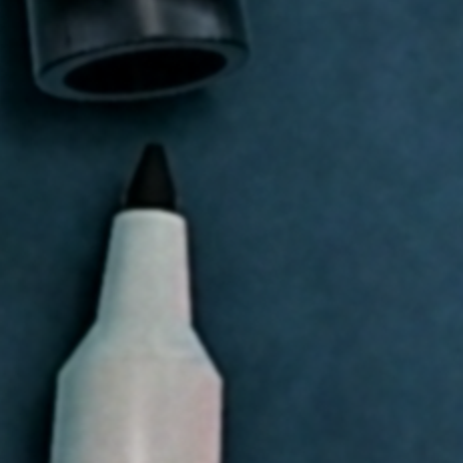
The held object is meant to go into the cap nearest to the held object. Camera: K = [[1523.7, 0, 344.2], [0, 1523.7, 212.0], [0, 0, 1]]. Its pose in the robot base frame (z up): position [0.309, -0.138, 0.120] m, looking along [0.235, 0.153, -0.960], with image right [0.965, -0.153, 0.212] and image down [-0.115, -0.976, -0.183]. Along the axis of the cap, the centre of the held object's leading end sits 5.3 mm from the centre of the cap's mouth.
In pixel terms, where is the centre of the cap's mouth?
(145, 71)
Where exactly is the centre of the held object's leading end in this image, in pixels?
(154, 146)
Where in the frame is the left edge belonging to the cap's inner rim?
(62, 82)
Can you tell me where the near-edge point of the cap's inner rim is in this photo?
(142, 49)
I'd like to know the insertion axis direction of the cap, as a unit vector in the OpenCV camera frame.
[-0.15, -0.98, 0.15]
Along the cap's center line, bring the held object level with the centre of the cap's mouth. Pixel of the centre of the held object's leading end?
(144, 79)
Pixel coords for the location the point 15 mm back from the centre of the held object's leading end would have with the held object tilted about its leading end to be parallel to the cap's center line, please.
(181, 342)
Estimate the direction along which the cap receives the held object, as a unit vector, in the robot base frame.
[0.00, 1.00, 0.00]
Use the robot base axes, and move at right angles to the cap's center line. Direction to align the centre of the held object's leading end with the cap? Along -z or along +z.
+z
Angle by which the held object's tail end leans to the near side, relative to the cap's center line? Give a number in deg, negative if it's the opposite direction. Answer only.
9
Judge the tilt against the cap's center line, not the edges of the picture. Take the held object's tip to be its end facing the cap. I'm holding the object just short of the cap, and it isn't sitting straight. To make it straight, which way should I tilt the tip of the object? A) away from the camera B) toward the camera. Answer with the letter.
B
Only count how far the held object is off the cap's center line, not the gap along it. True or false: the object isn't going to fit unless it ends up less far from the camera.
True
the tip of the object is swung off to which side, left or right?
right
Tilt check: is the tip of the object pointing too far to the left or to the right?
right
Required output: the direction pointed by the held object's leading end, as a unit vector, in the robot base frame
[0.20, 0.97, -0.14]
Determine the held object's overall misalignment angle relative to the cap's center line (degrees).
14
